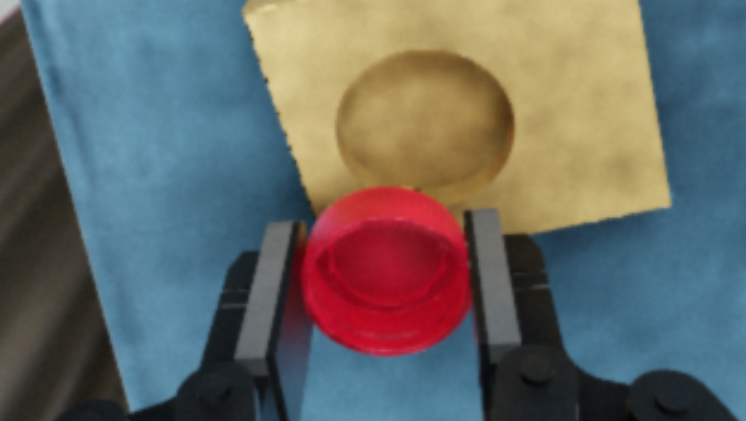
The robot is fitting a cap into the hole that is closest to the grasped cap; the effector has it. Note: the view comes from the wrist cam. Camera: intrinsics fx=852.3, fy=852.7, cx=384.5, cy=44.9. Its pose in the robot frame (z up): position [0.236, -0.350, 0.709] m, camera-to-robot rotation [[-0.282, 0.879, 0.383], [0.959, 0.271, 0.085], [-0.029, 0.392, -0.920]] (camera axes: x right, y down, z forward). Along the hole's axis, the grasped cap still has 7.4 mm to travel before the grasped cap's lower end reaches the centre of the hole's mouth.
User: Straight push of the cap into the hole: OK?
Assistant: No. Shift the cap 7 mm right and 23 mm closer to the camera. Then push it straight in.
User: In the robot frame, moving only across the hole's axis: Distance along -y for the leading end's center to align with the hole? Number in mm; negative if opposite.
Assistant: 0
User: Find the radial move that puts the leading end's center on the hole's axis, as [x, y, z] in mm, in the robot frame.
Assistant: [-24.3, 0.4, 0.0]
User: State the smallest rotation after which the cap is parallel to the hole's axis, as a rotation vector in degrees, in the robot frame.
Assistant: [1, 0, 0]
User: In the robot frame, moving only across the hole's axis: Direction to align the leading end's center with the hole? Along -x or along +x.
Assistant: -x
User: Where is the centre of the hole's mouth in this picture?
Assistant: (424, 131)
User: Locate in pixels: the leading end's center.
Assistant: (387, 250)
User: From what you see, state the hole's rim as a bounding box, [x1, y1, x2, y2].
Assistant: [335, 49, 515, 207]
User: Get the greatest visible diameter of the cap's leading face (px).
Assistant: 159 px
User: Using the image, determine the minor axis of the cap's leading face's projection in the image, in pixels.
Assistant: 129 px
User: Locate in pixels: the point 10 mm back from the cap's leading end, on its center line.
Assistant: (386, 283)
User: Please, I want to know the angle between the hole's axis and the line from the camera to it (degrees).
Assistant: 29 deg
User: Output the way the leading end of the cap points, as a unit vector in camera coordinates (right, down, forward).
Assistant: [0.01, -0.40, 0.91]
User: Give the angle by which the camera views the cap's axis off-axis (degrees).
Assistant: 37 deg
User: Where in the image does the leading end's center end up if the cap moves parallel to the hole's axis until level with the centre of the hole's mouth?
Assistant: (388, 228)
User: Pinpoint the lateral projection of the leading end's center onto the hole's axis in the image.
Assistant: (425, 150)
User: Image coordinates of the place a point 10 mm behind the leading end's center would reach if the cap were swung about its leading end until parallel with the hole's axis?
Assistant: (385, 282)
